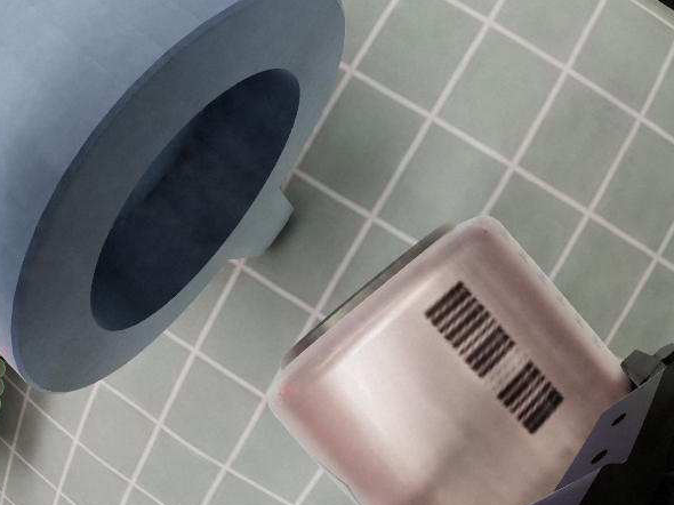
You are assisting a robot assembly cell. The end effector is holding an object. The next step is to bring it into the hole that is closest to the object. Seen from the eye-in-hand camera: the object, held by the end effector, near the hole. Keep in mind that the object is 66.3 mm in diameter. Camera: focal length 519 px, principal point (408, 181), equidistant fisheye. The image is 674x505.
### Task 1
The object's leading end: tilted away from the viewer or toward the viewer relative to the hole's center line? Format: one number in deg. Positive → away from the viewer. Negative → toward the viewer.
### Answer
+4
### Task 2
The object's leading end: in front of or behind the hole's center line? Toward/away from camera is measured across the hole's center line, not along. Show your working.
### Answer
Leading end at (365, 292), hole at (204, 206)
Gap along the axis ≈ 40.8 mm
Pushed straight in, it lands at (223, 188)
Its miss has a component of 5.0 px away from the viewer
Scale that way ≈ 1.31 px/mm
Offset = 5.0 / 1.31 = 3.8 mm
=> Behind
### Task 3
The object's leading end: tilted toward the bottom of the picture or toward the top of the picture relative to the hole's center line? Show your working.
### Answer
Leading end at (365, 292)
50 mm back along its center line: (506, 451)
If it were straight, that would be at (538, 405)
The difference has a component of 54.9 px toward the bottom of the picture
At about 4.19 px/mm, that's 54.9 / 4.19 = 13.1 mm
Its tail end leans asin(13.1 / 50) = 15° that way, so its leading end points toward the top of the picture
=> Up
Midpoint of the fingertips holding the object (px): (544, 473)
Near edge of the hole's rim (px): (148, 168)
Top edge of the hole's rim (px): (299, 85)
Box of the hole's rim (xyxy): [90, 68, 299, 330]
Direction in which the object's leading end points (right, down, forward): [-0.65, -0.75, 0.15]
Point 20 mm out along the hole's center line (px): (272, 259)
